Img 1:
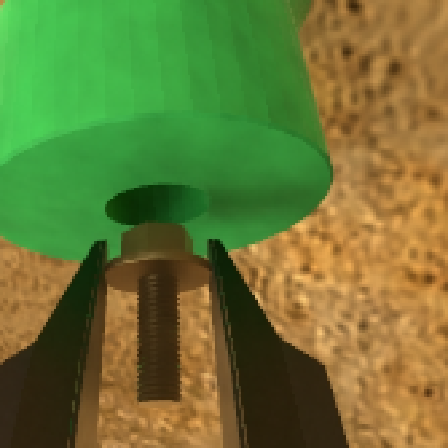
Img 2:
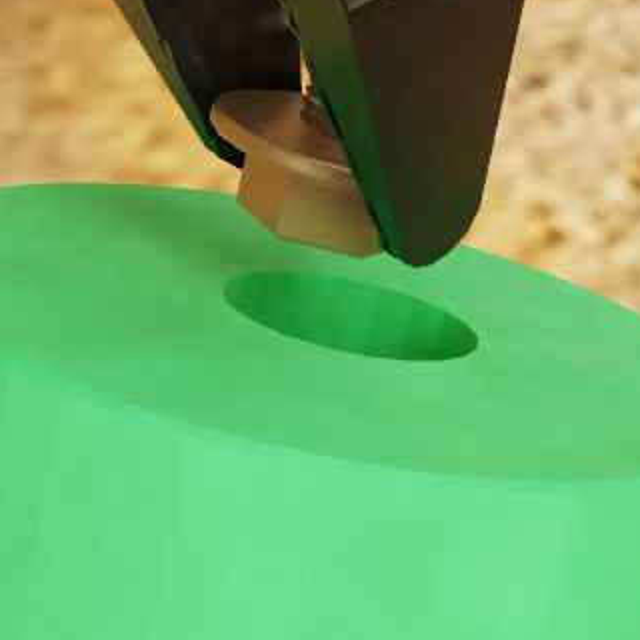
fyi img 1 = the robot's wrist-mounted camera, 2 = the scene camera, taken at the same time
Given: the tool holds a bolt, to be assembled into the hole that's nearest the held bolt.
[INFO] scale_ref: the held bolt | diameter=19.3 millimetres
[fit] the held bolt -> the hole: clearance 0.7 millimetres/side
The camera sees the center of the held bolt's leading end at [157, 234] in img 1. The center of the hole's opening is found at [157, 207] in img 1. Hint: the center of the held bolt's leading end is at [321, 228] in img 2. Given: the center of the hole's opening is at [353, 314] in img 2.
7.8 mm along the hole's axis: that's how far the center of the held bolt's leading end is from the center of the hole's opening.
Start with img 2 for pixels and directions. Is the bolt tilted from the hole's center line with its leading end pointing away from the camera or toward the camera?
away
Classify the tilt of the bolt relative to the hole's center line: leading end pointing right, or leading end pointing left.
left
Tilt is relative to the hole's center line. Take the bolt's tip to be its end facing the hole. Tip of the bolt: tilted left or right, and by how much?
Left by 1.9°
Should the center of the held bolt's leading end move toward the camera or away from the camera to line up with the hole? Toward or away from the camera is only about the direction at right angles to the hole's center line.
away
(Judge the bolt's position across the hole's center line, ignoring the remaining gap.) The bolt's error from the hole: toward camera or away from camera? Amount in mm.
Toward camera, 4.8 mm.
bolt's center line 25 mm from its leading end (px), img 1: [159, 386]
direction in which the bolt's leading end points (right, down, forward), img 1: [-0.02, -0.81, 0.58]
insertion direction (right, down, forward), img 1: [-0.08, -0.82, 0.56]
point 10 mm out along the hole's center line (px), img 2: [378, 200]
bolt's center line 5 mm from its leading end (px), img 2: [336, 169]
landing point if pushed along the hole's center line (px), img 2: [302, 321]
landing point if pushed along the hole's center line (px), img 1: [154, 194]
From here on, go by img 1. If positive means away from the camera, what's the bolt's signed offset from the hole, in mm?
-6.1 mm
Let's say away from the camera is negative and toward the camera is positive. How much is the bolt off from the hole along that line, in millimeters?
+6.1 mm
